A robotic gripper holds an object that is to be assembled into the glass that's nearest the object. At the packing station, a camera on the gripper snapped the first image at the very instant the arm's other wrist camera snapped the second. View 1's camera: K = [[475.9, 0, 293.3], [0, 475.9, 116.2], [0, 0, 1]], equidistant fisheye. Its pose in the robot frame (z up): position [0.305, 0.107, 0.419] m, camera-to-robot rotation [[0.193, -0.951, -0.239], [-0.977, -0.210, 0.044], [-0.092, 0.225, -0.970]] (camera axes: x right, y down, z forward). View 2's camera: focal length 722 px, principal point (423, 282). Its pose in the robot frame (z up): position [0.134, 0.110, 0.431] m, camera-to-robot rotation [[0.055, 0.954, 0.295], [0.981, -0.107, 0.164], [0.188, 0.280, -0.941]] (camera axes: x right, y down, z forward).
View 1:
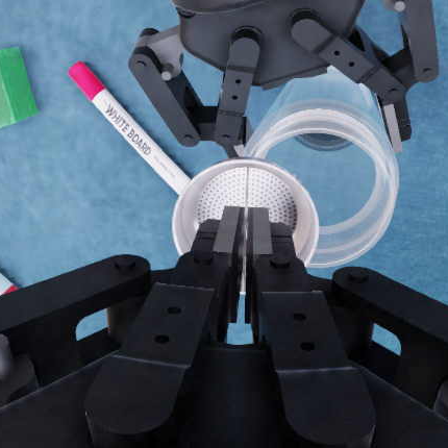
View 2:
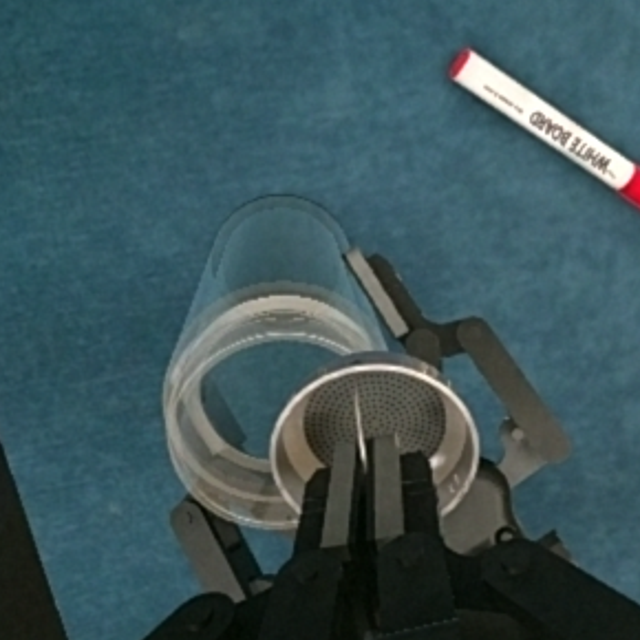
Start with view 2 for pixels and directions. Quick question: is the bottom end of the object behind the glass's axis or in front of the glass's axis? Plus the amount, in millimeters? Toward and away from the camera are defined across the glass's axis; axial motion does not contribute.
in front, 5.7 mm
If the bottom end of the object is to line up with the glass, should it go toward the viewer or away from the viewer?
away
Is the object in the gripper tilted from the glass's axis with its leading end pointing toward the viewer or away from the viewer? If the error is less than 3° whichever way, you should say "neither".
toward
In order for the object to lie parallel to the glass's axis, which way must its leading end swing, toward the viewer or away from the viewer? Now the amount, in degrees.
away, 6°
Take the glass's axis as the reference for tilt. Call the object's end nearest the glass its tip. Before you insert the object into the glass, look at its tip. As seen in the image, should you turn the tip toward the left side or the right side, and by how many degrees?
The left side, 7 degrees
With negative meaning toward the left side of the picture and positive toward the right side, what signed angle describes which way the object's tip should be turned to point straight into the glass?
-7°
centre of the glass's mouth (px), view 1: (316, 201)
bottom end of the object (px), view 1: (246, 216)
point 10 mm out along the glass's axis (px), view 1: (315, 212)
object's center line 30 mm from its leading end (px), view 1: (242, 249)
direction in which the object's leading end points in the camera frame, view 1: [-0.05, -0.16, 0.99]
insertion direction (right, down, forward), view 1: [0.09, -0.23, 0.97]
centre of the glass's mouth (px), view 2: (283, 434)
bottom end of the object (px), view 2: (375, 423)
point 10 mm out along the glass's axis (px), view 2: (284, 452)
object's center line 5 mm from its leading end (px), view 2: (375, 434)
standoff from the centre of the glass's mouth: 12.9 mm
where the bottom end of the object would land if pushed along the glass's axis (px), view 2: (369, 401)
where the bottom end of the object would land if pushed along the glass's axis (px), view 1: (252, 202)
